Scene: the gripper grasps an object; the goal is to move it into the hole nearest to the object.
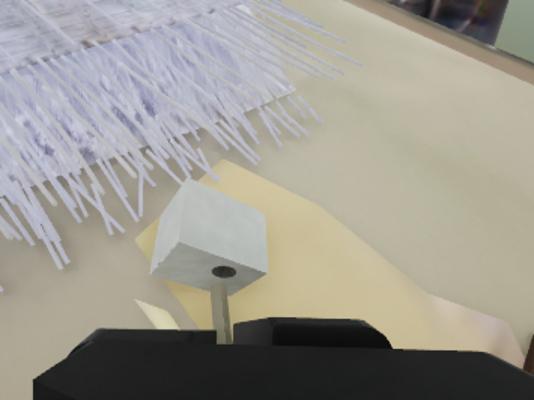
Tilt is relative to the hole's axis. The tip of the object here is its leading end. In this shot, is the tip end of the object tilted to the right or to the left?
It's tilted to the left.
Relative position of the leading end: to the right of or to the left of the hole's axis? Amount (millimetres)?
2.6 mm left
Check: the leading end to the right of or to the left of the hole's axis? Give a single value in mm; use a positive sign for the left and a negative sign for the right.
2.6
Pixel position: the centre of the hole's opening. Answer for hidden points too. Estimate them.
[223, 272]
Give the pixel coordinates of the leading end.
[218, 286]
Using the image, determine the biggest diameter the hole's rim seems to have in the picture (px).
21
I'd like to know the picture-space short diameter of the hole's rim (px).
10
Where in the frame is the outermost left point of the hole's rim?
[213, 271]
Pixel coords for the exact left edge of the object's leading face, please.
[209, 286]
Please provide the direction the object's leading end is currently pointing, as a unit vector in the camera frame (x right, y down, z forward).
[-0.09, -0.84, 0.54]
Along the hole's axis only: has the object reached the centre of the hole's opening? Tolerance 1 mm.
No
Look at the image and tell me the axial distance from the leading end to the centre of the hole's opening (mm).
6.3
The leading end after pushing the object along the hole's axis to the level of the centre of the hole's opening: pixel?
[218, 274]
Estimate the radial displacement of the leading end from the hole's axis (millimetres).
4.0
